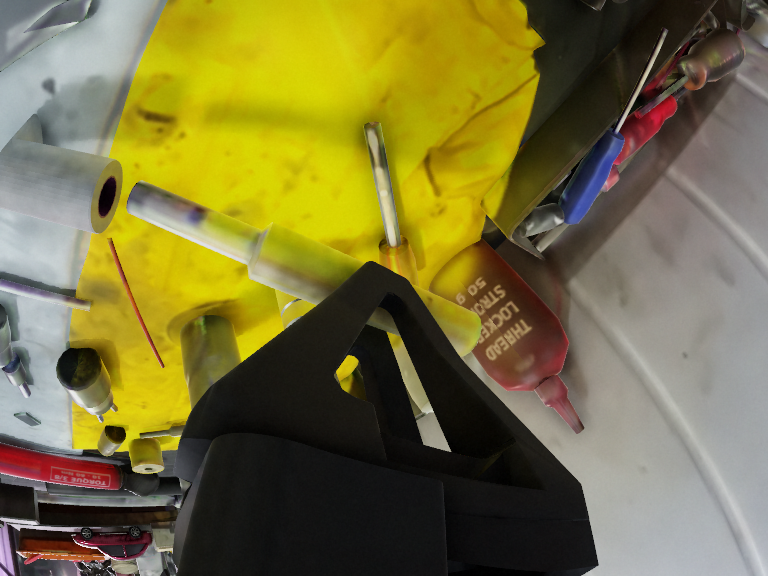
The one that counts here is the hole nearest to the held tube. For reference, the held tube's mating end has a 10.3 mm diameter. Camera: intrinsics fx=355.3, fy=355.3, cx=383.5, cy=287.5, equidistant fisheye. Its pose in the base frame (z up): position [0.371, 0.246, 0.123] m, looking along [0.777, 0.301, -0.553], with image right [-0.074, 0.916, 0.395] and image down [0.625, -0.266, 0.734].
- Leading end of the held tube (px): [133, 195]
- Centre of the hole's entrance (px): [107, 197]
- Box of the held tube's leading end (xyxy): [125, 179, 142, 212]
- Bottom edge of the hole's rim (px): [102, 216]
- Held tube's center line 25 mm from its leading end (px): [209, 228]
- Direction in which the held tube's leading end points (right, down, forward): [-0.84, -0.36, -0.40]
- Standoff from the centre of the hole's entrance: 7 mm
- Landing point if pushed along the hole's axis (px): [112, 190]

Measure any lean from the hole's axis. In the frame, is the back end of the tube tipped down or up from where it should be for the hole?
down

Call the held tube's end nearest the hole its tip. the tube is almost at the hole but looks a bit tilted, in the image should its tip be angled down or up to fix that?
its tip should be angled down.

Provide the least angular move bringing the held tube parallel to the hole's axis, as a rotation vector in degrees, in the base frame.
[-5, 0, 6]

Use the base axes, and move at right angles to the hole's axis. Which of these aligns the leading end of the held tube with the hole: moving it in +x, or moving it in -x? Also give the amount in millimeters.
0 mm

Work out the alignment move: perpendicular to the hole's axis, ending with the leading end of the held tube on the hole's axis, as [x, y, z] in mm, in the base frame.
[-0.1, -0.9, 2.9]

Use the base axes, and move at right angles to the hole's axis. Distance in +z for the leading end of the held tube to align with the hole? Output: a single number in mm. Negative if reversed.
3

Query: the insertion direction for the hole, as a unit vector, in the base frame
[-0.39, -0.87, -0.30]

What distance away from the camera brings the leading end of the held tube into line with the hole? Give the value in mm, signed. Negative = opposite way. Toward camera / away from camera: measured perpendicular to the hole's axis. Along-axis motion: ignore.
-2
